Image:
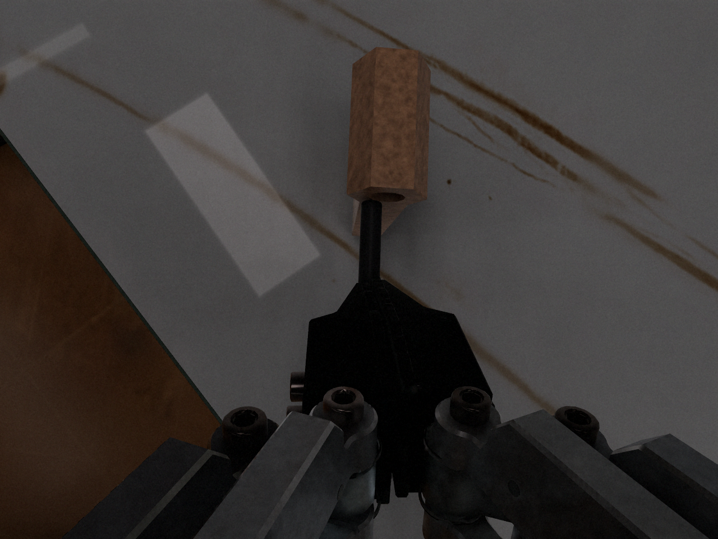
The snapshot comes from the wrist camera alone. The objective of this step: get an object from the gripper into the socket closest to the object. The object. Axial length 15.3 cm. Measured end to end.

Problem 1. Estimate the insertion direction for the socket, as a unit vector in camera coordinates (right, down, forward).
[0.04, -0.99, 0.11]
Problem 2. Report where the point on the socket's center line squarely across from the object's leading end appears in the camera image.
(386, 199)
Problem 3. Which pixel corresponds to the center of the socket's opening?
(387, 197)
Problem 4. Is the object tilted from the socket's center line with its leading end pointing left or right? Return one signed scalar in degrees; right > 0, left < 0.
0
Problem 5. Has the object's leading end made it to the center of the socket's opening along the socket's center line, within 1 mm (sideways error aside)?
Yes
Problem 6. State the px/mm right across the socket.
3.8
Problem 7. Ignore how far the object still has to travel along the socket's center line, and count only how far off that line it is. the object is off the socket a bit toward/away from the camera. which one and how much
away, 3.0 mm
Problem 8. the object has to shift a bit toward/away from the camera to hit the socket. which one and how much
toward, 3.0 mm
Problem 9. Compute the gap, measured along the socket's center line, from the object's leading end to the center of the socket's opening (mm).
0.6
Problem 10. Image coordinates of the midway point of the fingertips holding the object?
(367, 288)
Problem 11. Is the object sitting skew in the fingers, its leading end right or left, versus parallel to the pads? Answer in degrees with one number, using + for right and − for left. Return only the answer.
2
